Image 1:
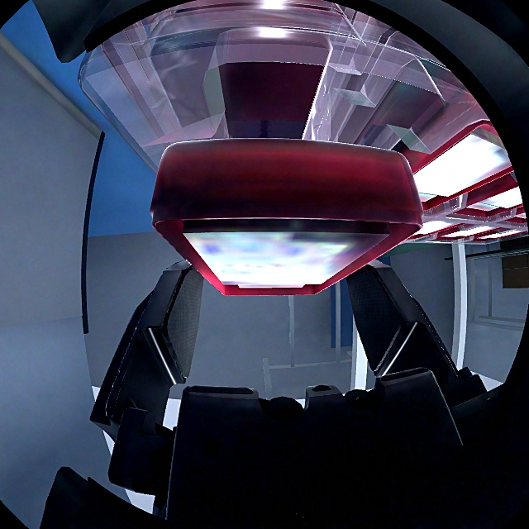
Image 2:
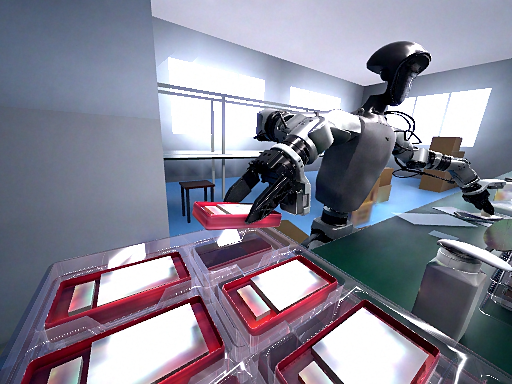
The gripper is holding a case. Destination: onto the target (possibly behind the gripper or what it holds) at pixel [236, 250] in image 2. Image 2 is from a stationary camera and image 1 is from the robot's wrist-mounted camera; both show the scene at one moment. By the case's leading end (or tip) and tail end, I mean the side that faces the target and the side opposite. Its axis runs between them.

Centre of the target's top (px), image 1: (266, 134)
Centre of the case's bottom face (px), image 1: (275, 232)
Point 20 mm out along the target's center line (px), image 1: (268, 170)
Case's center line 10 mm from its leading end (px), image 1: (276, 255)
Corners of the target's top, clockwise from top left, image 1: (211, 38), (335, 42), (290, 180), (236, 180)
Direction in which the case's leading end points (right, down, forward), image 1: [-0.01, -0.97, 0.25]
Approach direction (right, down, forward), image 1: [-0.03, -1.00, 0.07]
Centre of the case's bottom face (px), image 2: (237, 221)
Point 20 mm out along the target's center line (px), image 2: (236, 238)
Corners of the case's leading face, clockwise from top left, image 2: (191, 215), (258, 214), (280, 226), (206, 231)
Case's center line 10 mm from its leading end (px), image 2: (238, 214)
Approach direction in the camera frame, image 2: [-0.04, 0.96, 0.26]
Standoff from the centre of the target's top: 48.7 mm
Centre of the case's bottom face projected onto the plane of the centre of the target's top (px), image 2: (236, 251)
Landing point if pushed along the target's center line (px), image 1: (271, 134)

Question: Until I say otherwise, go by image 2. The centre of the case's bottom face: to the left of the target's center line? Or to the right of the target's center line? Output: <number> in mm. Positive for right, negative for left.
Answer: 0.8

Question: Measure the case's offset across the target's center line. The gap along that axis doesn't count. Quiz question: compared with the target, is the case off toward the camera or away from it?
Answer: Toward it

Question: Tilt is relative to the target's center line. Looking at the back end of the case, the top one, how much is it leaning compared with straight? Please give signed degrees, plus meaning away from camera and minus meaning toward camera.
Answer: +6°

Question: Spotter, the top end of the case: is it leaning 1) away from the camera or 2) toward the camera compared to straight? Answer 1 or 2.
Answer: 1

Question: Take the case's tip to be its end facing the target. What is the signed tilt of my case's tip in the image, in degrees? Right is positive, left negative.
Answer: -8°

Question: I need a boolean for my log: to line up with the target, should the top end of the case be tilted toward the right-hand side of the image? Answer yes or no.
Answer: no

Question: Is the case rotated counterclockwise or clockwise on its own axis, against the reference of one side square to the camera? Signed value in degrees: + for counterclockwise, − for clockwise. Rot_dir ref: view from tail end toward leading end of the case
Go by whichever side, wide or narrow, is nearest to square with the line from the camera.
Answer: 32

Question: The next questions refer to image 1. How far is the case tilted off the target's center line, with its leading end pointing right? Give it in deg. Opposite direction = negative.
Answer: 0
